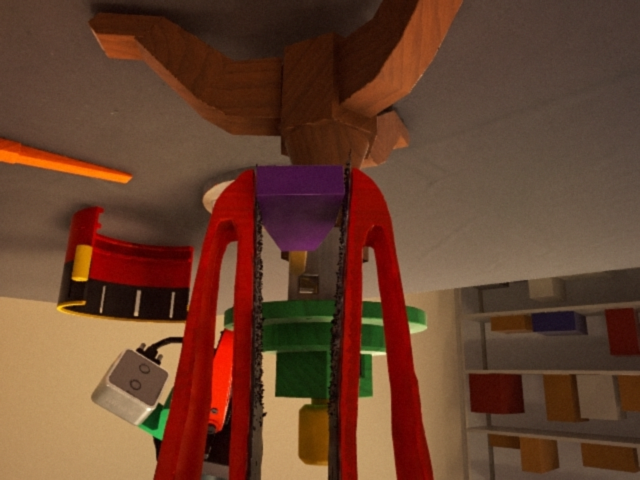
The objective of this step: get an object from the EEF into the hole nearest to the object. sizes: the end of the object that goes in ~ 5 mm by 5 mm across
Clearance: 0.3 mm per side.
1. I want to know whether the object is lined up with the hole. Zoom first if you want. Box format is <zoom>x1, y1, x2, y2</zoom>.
<zoom>250, 210, 350, 310</zoom>
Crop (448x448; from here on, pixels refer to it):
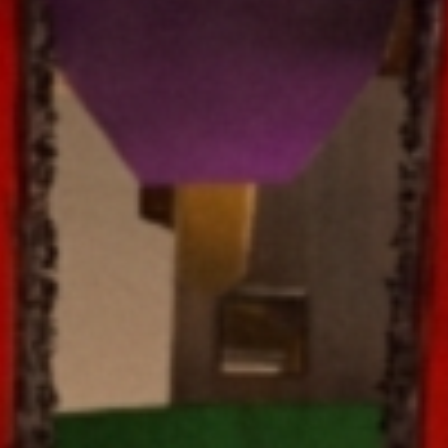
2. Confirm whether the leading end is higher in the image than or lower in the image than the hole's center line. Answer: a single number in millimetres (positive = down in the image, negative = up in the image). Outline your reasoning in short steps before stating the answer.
Leading end at (210, 263), hole at (261, 332)
Gap along the axis ≈ 0.6 mm
Pushed straight in, it lands at (209, 265)
Its miss has a component of 66.2 px up in the image
Scale that way ≈ 13.46 px/mm
Offset = 66.2 / 13.46 = 4.9 mm
Answer: -4.9
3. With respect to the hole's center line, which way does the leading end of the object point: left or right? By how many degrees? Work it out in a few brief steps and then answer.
Leading end at (210, 263)
50 mm back along its center line: (218, 49)
If it were straight, that would be at (236, 54)
The difference has a component of 18.1 px left
At about 19.58 px/mm, that's 18.1 / 19.58 = 0.9 mm
Its back end leans asin(0.9 / 50) = 1° that way, so its leading end points right
Answer: Right, 1°
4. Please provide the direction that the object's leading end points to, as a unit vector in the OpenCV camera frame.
[-0.05, 0.28, 0.96]
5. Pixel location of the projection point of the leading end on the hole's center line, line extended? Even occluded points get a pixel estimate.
(262, 330)
